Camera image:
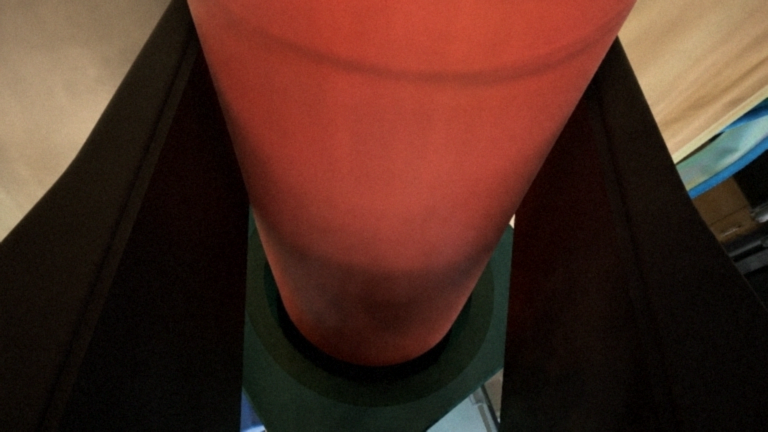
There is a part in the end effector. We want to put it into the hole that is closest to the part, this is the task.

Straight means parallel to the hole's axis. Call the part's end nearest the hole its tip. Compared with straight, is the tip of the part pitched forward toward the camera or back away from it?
The tip is pitched forward toward the camera.
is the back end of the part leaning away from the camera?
yes
